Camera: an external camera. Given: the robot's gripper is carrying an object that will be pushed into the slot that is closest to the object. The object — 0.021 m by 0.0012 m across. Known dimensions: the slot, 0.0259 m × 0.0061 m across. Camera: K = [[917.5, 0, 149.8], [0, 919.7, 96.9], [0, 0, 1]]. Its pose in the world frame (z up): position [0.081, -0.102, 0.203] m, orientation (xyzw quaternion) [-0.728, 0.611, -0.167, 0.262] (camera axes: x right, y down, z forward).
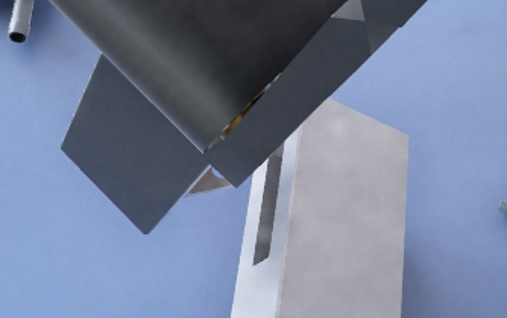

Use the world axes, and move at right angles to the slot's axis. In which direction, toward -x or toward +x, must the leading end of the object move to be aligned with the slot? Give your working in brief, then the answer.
Move toward the bottom of the picture ≈ 1.8 mm, along [-0.84, 0.27, -0.47]
Move further from the camera ≈ 1.4 mm, along [0.54, 0.42, -0.73]
x: 1.8 × -0.84 + 1.4 × 0.54 = -0.8 mm
Answer: -x

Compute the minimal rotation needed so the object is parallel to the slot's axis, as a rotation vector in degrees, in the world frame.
[18, -4, 7]

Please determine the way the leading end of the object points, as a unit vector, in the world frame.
[-0.14, -0.97, -0.20]

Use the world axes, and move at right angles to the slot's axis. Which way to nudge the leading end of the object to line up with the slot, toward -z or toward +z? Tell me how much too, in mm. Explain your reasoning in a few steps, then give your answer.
Move toward the bottom of the picture ≈ 1.8 mm, along [-0.84, 0.27, -0.47]
Move further from the camera ≈ 1.4 mm, along [0.54, 0.42, -0.73]
z: 1.8 × -0.47 + 1.4 × -0.73 = -1.9 mm
Answer: 1.9 mm -z

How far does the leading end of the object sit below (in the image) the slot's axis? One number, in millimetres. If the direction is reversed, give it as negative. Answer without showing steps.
-1.8

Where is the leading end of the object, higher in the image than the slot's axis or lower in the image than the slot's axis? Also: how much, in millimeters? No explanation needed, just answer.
1.8 mm higher

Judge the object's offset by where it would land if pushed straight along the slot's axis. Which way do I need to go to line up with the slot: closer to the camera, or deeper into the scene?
Deeper into the scene.

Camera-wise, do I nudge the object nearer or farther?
farther

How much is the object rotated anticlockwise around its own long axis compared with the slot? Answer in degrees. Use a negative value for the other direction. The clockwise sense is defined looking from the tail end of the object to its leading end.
1

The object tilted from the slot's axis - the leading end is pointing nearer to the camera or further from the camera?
Nearer

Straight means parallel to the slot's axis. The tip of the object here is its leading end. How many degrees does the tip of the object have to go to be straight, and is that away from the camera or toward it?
20°, away from the camera
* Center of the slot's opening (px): (269, 201)
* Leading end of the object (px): (238, 178)
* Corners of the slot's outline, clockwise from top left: (269, 151), (285, 138), (269, 257), (252, 267)
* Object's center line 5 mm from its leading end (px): (214, 168)
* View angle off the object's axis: 88°
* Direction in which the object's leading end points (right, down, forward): [0.93, 0.34, -0.09]
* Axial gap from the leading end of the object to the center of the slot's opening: 8.1 mm
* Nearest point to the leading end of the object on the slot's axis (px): (232, 185)
